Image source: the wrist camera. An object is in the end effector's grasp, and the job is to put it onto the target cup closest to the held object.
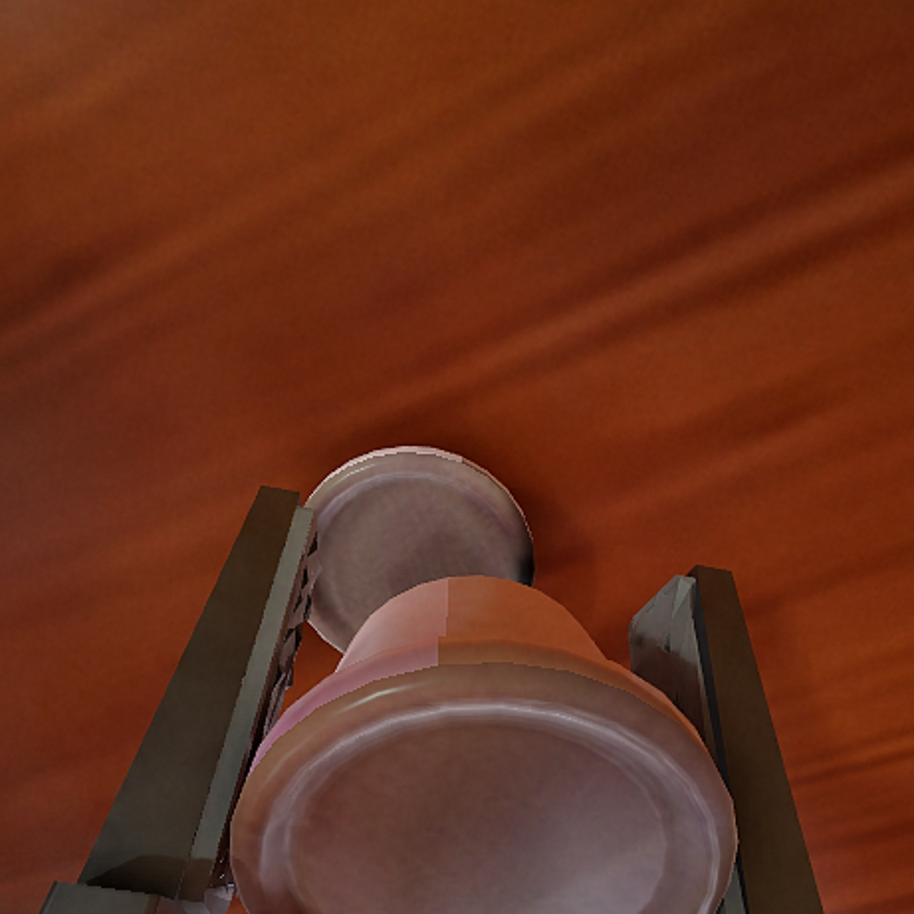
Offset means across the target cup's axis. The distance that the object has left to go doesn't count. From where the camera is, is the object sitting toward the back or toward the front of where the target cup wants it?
front
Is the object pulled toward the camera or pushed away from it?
pulled
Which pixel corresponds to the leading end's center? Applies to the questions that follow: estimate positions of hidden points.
[470, 684]
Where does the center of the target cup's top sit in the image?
[411, 575]
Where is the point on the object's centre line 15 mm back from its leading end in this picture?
[475, 780]
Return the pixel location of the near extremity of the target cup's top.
[415, 453]
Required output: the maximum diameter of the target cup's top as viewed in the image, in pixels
250
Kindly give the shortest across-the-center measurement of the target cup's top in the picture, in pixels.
221
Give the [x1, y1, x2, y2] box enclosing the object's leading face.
[343, 571, 597, 780]
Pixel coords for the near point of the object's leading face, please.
[479, 570]
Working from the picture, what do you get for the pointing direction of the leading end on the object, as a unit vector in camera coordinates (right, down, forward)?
[0.01, -0.40, 0.92]
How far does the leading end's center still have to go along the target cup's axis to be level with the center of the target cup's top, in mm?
30.2 mm
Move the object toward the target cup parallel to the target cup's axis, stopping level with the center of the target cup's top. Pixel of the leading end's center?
[465, 570]
